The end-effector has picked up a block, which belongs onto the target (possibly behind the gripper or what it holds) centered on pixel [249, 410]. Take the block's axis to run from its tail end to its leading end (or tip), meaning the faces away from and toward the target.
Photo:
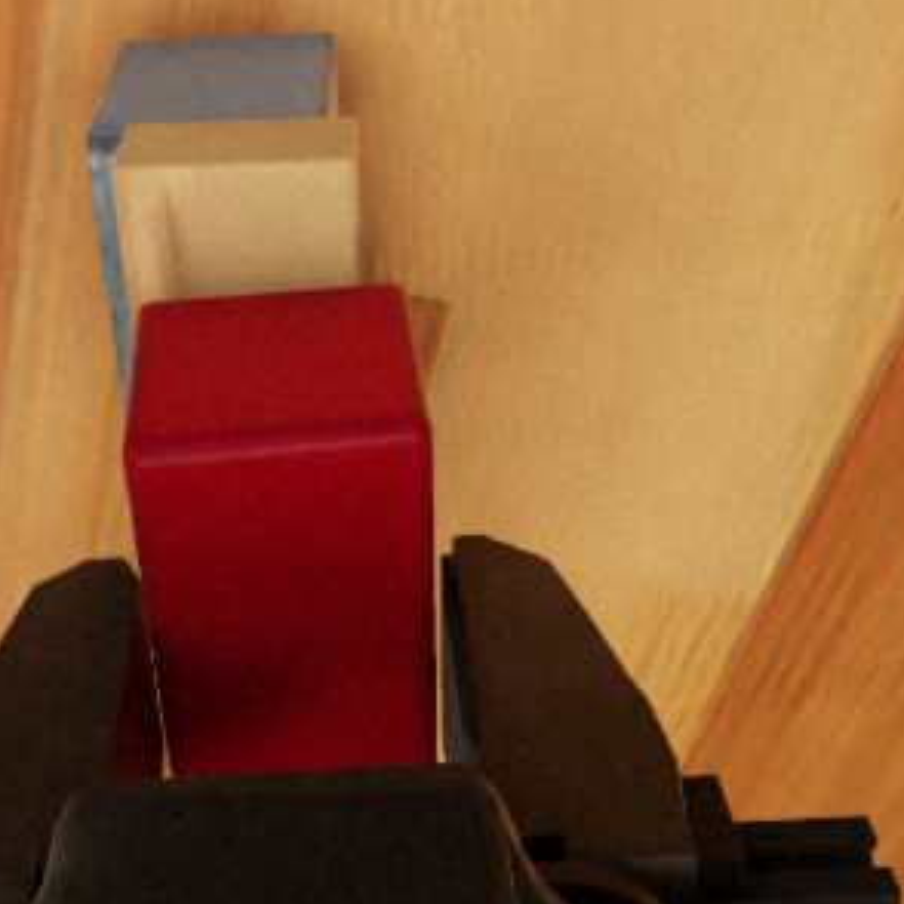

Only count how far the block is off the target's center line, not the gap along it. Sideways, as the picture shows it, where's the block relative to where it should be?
Too far right
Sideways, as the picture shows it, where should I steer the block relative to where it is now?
Further left
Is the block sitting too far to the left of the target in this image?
No
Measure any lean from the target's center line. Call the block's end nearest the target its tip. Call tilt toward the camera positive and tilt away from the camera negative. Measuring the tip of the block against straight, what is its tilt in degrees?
-1.7°
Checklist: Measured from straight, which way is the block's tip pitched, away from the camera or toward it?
The tip is pitched 1.7° away from the camera.
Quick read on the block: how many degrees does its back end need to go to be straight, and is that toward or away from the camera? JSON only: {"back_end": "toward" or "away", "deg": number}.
{"back_end": "away", "deg": 1.7}
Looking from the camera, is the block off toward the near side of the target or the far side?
Far side
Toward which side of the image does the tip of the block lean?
Left
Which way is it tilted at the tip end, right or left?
left
